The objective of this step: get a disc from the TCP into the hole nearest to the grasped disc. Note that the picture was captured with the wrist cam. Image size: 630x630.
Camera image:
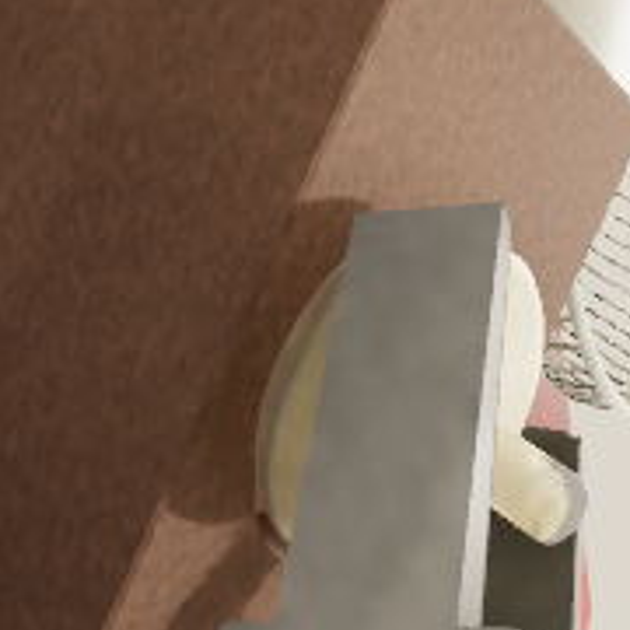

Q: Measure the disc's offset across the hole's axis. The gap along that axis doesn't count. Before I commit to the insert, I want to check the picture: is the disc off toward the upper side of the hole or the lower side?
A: It's off toward the upper side in the picture.
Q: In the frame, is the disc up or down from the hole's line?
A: It's up from the line in the frame.
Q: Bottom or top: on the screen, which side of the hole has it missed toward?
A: top
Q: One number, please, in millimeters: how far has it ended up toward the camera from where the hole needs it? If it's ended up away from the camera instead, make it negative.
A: +18.8 mm
